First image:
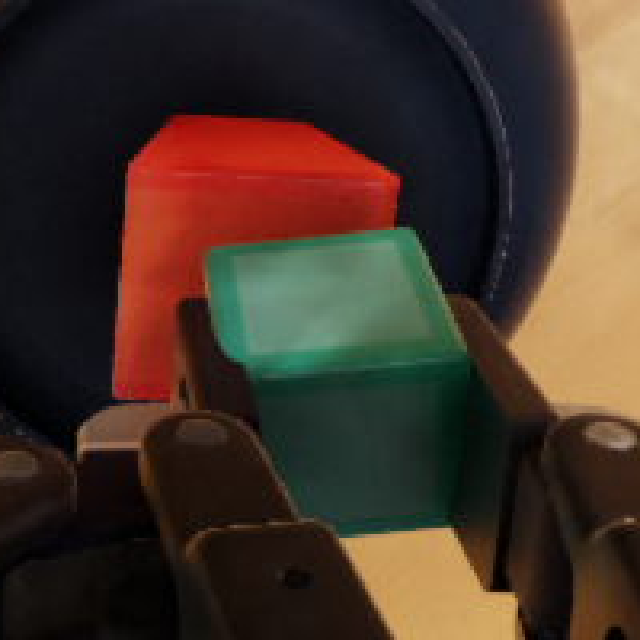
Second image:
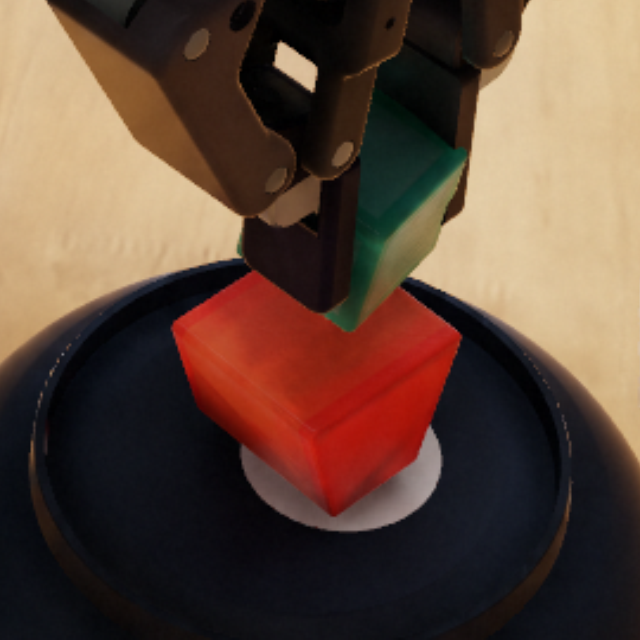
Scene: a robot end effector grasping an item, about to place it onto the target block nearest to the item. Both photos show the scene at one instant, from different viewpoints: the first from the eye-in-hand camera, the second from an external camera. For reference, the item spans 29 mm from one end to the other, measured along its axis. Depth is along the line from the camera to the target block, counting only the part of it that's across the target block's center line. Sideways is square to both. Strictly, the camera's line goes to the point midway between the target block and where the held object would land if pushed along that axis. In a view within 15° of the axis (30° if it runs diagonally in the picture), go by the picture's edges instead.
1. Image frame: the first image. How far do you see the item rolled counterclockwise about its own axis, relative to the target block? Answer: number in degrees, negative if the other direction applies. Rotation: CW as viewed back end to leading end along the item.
10.1
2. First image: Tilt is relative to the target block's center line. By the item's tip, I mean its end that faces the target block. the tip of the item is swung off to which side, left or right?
right
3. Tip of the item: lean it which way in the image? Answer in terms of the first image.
Left
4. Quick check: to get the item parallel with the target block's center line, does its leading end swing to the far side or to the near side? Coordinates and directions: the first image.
Far side
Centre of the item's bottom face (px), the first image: [310, 318]
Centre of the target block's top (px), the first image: [253, 292]
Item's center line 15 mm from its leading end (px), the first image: [328, 384]
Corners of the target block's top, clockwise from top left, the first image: [129, 163], [402, 177], [367, 410], [112, 402]
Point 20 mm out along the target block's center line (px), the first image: [274, 350]
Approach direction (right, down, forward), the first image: [-0.07, -0.36, 0.93]
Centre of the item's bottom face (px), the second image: [335, 250]
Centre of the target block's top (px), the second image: [317, 326]
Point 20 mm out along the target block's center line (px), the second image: [325, 251]
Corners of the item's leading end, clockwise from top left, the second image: [231, 253], [321, 166], [437, 247], [349, 337]
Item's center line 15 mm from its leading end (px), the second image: [350, 201]
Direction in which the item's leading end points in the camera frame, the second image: [-0.18, 0.58, 0.79]
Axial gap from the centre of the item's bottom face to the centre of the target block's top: 14.5 mm
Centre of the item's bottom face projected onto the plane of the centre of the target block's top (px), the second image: [329, 305]
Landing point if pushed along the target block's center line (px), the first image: [292, 278]
